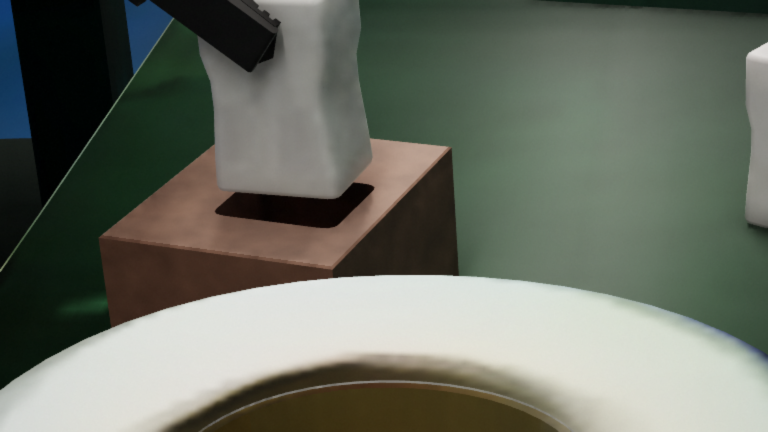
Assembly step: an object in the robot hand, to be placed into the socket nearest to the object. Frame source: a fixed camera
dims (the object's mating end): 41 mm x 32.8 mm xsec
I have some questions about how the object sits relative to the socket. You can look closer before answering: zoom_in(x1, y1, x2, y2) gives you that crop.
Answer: zoom_in(160, 0, 520, 360)
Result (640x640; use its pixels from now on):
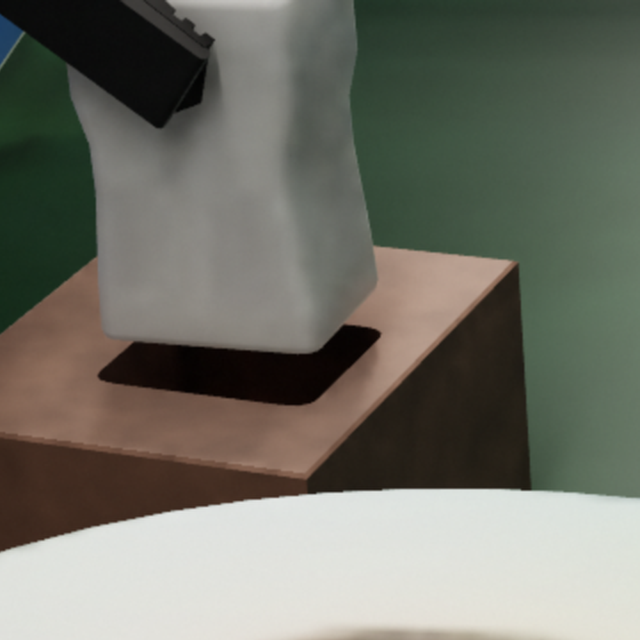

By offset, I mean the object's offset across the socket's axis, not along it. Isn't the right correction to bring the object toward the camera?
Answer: Yes

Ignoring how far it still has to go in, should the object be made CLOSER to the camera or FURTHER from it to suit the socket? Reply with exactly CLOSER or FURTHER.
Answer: CLOSER

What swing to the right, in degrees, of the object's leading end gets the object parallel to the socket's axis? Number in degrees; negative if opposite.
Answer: -1

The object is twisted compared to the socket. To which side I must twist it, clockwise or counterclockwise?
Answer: Clockwise

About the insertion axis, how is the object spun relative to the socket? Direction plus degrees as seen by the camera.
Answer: CCW 3°

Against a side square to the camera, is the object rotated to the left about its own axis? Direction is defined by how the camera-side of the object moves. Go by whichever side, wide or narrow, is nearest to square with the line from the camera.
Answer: Yes

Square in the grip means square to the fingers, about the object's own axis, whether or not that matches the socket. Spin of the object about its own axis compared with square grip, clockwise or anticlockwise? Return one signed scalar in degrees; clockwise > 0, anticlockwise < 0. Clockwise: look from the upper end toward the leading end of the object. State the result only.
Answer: -2
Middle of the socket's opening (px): [240, 354]
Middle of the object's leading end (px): [242, 313]
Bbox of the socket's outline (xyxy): [89, 304, 388, 408]
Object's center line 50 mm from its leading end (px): [211, 40]
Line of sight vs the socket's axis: 66°
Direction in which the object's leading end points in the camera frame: [0.08, 0.91, 0.41]

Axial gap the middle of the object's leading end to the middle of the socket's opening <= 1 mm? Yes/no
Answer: No
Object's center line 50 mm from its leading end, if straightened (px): [216, 40]
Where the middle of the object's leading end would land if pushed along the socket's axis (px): [245, 350]
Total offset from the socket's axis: 1.7 mm
